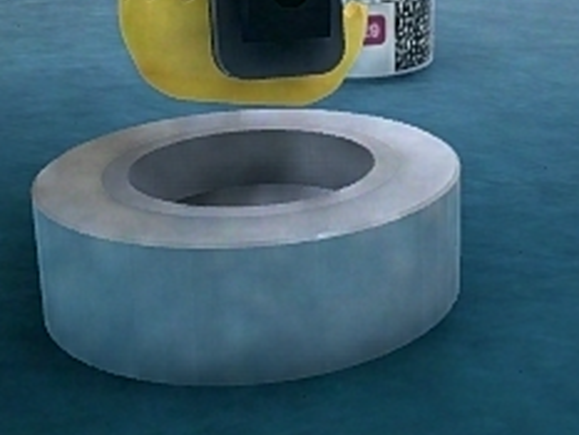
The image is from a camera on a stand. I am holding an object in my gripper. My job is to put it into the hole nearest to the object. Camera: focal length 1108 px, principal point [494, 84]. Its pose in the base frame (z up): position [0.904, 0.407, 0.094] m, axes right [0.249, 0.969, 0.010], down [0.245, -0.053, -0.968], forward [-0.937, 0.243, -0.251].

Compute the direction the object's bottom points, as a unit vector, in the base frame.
[0.23, -0.11, -0.97]
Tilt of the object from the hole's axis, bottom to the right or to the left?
Left
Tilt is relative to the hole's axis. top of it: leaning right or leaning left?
right
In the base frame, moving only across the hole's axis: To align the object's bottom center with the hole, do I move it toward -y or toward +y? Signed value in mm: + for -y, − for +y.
-1.8
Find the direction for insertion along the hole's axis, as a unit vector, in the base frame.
[0.00, 0.00, -1.00]
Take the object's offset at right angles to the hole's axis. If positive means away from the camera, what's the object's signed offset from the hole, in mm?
+6.5 mm
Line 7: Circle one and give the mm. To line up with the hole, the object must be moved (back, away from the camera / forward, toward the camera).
Forward, toward the camera, 6.5 mm
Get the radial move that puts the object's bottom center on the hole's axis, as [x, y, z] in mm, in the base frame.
[6.6, 1.8, 0.0]
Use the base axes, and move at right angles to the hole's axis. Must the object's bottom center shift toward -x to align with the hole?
No
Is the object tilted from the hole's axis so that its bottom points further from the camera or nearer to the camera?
Nearer
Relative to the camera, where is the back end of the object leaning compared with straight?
Away from the camera
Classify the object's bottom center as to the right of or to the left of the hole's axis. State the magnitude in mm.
Left, 1.9 mm
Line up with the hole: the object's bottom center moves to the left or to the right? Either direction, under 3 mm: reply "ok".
ok
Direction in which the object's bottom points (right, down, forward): [-0.06, 1.00, 0.00]
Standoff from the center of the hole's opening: 11.0 mm
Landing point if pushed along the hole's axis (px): [243, 154]
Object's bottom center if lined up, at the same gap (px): [251, 109]
